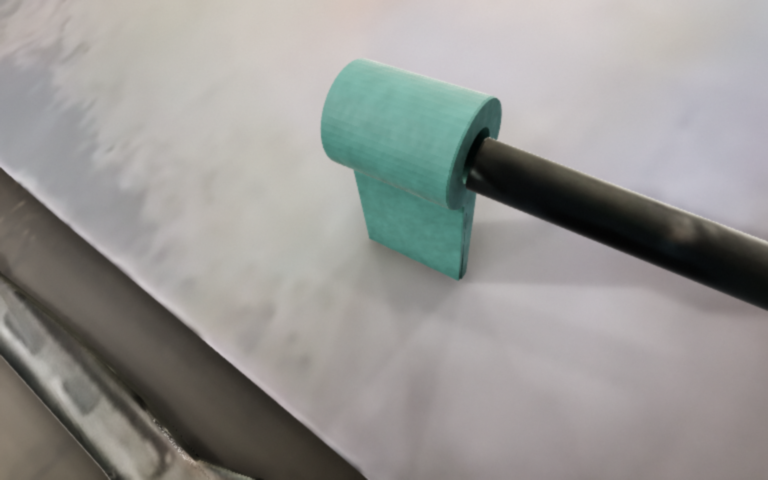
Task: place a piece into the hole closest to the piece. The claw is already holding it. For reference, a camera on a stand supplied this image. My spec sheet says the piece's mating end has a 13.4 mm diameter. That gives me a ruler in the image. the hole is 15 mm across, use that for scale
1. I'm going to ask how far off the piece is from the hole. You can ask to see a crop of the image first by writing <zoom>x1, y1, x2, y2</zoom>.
<zoom>450, 10, 730, 290</zoom>
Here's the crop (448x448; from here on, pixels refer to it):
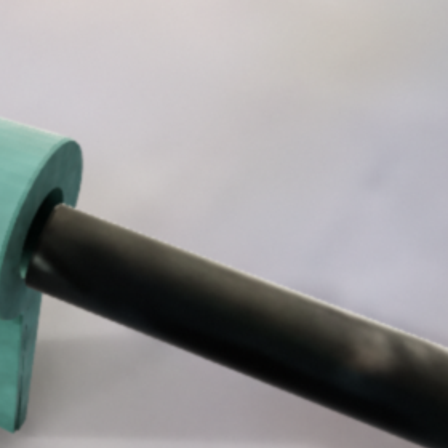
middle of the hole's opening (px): (42, 234)
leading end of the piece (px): (40, 244)
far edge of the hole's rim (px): (53, 238)
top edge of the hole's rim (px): (60, 187)
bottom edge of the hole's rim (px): (24, 279)
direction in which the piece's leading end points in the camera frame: [-0.89, -0.40, 0.22]
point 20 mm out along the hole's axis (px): (165, 277)
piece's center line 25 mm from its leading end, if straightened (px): (204, 303)
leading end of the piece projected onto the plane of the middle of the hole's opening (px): (29, 240)
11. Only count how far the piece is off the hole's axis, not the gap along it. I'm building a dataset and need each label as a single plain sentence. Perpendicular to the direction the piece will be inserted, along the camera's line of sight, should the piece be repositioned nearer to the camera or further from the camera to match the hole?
It should be repositioned further from the camera.
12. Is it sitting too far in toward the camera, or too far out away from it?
Too far in toward the camera
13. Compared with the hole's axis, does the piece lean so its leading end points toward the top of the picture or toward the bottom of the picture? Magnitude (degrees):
1° up
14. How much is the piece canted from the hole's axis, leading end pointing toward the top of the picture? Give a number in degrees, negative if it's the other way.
1
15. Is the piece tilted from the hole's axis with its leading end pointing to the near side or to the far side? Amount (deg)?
10° to the near side
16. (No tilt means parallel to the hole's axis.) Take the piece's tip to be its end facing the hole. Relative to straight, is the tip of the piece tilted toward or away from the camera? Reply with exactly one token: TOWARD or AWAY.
TOWARD
